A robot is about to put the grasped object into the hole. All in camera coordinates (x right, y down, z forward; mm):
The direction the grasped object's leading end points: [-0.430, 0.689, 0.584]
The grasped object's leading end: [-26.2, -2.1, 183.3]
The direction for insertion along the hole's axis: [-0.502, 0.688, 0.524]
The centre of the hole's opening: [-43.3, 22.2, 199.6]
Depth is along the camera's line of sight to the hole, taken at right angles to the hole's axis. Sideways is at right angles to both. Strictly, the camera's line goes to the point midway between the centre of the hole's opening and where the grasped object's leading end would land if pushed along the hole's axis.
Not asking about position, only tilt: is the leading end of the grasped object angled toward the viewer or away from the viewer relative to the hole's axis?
away

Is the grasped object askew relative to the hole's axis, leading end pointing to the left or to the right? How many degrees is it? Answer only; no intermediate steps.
4° right

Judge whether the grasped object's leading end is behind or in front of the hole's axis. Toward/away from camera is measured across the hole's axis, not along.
behind
